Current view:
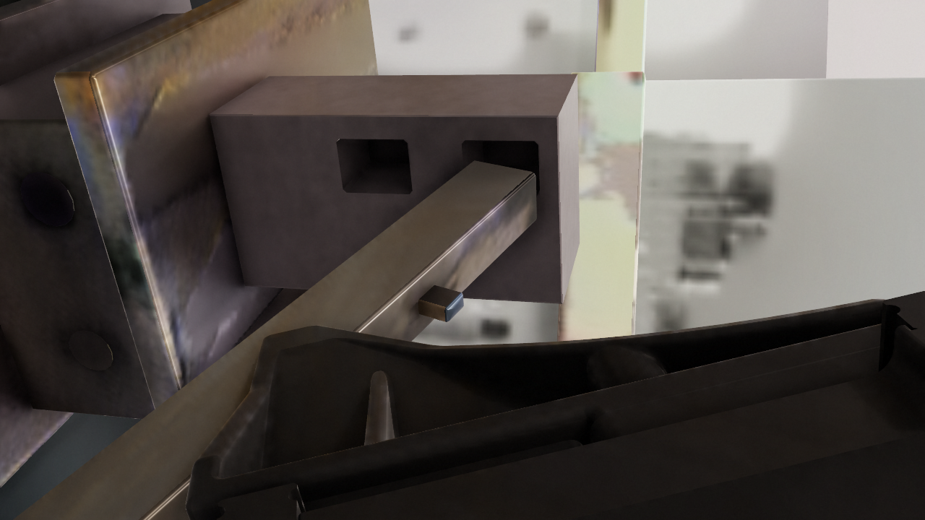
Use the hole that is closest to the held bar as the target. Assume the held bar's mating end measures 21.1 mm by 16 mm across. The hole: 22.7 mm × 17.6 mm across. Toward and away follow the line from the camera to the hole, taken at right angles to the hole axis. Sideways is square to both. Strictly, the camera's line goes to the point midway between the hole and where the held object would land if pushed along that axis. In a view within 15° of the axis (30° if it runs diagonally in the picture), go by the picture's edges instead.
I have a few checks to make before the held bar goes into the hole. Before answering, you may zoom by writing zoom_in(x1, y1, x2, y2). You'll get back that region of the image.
zoom_in(290, 80, 550, 340)
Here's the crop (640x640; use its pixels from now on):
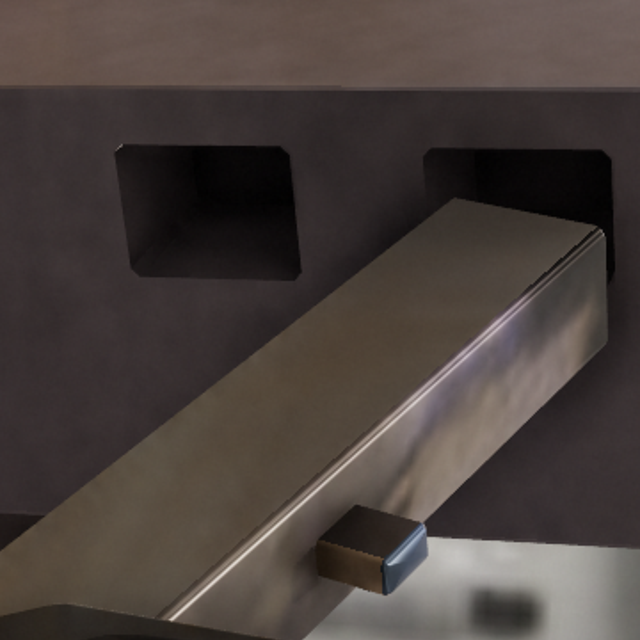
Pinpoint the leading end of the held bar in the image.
[531, 269]
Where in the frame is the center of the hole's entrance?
[519, 219]
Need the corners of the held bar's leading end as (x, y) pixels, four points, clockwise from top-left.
[451, 193], [609, 223], [611, 346], [457, 311]
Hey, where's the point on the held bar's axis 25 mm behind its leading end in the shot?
[424, 362]
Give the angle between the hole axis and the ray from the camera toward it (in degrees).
24
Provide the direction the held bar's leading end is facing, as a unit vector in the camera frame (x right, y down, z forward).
[0.51, -0.47, 0.72]
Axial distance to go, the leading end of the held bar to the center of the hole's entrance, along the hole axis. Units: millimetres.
3.5 mm
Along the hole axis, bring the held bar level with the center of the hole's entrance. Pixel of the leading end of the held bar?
[536, 258]
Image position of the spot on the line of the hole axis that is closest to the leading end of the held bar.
[513, 229]
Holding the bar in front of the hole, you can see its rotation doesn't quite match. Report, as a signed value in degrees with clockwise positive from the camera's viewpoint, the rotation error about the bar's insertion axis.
+2 degrees
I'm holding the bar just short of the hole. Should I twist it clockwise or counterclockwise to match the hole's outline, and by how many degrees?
Counterclockwise, 2 degrees.
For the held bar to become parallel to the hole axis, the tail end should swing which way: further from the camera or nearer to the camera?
Nearer
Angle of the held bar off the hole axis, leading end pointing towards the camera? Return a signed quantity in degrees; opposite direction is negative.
12
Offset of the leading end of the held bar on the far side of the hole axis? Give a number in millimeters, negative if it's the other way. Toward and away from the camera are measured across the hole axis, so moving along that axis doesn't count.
3.5
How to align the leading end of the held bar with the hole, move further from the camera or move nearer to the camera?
Nearer
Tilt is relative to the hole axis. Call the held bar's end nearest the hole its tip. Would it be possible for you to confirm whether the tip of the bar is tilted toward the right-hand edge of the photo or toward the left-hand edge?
It is tilted toward the right-hand edge.
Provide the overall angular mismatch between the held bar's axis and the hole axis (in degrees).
18
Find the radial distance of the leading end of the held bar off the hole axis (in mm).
5.3
